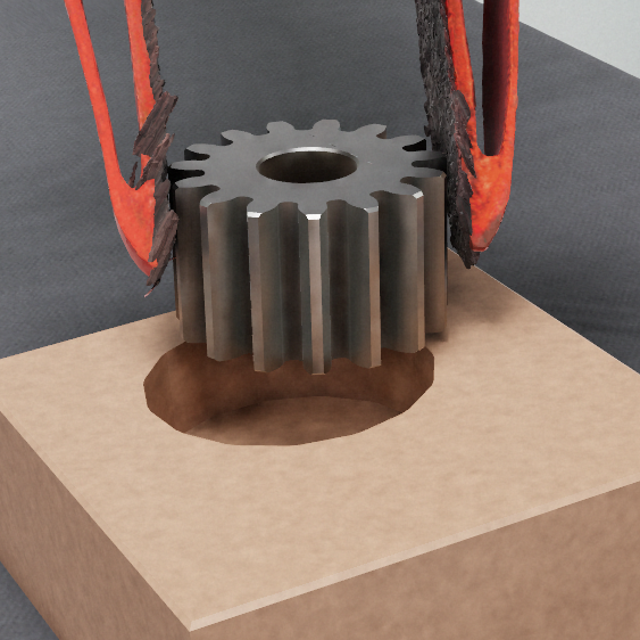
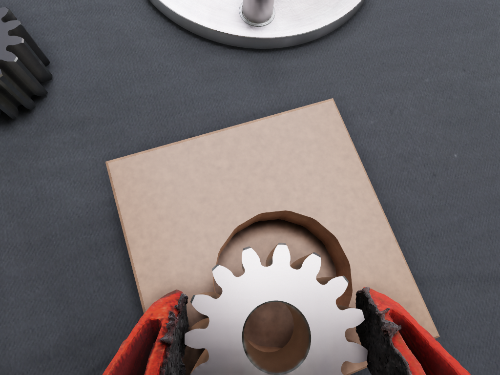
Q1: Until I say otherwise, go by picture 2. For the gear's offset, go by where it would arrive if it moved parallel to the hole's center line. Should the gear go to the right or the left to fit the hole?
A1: It should go to the right.

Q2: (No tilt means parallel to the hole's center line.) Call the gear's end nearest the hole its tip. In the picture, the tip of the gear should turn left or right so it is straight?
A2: left

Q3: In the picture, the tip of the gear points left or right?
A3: right

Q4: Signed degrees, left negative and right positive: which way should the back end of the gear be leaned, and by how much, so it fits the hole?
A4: +3°

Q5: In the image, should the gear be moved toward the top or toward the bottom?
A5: Top
